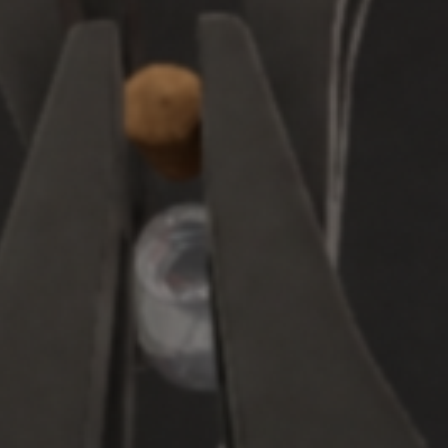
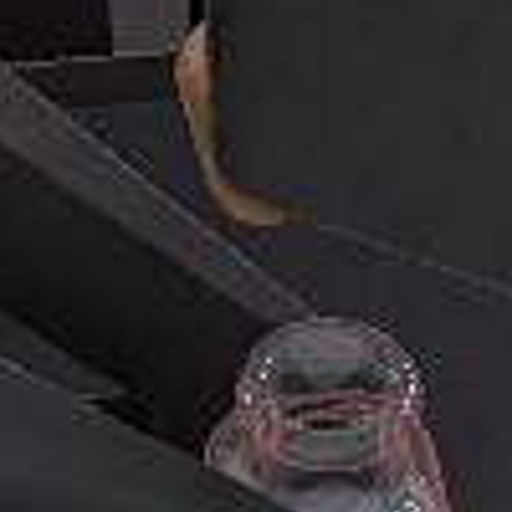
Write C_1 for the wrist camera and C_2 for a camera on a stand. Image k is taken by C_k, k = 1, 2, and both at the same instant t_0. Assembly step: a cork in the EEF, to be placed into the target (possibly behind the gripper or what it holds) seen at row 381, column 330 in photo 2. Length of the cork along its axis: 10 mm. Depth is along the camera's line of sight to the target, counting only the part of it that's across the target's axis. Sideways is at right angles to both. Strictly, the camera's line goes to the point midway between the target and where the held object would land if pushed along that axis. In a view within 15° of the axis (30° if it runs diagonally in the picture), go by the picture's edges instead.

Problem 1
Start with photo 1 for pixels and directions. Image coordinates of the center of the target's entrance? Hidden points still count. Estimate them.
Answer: (186, 251)

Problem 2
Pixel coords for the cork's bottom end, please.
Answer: (183, 158)

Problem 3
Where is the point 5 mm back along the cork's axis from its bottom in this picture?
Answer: (171, 130)

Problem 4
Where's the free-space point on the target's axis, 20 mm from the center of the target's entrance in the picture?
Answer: (136, 152)

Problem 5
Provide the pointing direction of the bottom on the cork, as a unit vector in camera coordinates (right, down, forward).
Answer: [0.23, 0.45, 0.86]

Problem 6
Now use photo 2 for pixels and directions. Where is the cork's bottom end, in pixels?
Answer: (263, 194)

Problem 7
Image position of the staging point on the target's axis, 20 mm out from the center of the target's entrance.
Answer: (324, 116)

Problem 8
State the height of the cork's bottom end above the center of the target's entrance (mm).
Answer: 12.6

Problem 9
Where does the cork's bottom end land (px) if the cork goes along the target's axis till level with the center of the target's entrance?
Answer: (270, 355)

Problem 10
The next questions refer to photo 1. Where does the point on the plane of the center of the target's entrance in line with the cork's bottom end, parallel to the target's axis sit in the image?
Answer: (210, 219)

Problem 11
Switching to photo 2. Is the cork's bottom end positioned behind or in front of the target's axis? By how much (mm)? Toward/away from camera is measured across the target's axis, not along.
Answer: 2.1 mm behind

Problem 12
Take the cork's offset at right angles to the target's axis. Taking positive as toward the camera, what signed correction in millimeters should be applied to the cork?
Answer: +2.1 mm

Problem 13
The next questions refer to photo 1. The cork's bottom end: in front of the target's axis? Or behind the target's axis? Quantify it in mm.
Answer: 2.0 mm behind

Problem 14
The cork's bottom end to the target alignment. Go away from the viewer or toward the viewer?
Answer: Toward
